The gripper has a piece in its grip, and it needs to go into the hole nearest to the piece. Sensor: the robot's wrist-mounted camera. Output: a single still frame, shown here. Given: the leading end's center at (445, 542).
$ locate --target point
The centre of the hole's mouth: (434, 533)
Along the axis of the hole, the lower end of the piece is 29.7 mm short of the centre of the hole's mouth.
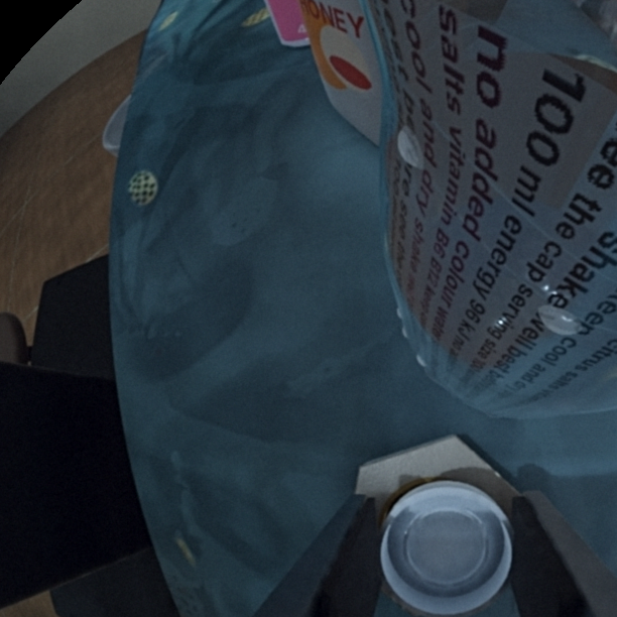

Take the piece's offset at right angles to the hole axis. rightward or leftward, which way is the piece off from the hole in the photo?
rightward
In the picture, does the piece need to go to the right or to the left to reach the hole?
It needs to go to the left.
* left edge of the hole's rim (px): (381, 532)
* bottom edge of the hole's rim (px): (434, 581)
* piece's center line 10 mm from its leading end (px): (446, 554)
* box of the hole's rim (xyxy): [381, 481, 486, 581]
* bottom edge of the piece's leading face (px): (445, 599)
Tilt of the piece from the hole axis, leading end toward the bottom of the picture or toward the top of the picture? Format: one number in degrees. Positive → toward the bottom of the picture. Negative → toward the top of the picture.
1
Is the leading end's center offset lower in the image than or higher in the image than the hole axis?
higher
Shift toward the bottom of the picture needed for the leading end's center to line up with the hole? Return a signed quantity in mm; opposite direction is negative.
5.8
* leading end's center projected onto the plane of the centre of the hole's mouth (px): (442, 517)
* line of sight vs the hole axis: 16°
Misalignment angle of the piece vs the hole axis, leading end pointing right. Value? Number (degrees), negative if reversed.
2
